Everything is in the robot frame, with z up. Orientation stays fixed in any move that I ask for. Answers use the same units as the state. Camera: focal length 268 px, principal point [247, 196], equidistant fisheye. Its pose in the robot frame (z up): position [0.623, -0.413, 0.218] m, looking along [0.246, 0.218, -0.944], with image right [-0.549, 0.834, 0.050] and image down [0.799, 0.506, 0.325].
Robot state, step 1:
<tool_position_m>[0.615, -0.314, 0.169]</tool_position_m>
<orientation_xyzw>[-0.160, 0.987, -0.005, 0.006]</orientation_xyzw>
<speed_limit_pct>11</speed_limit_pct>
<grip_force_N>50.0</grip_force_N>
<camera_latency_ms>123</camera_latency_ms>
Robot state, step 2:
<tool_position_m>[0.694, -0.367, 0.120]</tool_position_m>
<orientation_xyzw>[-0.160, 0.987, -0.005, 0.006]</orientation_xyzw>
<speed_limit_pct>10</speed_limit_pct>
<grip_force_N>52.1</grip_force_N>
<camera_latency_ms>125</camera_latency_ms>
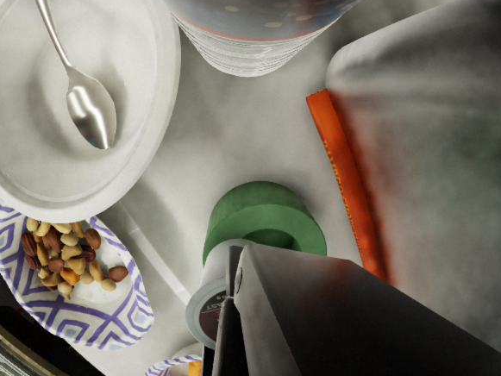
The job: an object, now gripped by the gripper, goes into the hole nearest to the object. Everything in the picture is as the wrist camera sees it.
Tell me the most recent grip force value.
52.1 N

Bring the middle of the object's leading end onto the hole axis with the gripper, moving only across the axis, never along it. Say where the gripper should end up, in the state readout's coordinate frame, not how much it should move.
[0.684, -0.354, 0.120]

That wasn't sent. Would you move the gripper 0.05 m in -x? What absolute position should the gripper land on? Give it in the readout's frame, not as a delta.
[0.644, -0.367, 0.120]
